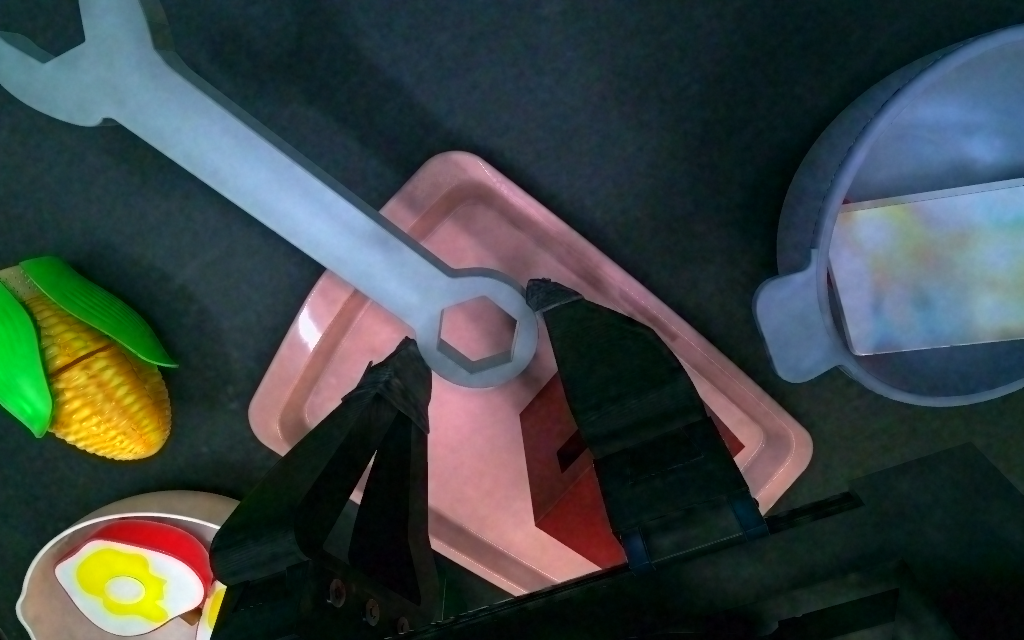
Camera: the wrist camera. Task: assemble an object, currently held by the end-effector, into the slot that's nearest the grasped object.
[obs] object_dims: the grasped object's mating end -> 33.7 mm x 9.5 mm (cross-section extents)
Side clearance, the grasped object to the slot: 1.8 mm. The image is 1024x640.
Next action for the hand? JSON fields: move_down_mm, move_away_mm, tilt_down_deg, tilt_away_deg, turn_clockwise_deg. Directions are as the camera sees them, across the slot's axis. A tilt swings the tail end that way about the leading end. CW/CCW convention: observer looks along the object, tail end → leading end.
{"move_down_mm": 2.2, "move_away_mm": -4.3, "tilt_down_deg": 0, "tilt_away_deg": 1, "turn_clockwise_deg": -6}
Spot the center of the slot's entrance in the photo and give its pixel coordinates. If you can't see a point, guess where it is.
(595, 423)
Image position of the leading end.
(524, 362)
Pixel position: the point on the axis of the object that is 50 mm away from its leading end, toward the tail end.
(394, 268)
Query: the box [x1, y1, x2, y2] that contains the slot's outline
[556, 373, 640, 474]
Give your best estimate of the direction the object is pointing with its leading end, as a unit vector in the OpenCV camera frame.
[0.77, 0.58, 0.25]
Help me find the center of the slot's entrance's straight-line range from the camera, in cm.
17.1 cm
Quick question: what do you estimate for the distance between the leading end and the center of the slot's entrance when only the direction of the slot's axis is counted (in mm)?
30.7 mm
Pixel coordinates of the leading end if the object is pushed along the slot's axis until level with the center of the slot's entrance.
(594, 414)
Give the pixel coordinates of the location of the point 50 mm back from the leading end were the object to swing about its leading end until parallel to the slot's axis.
(395, 267)
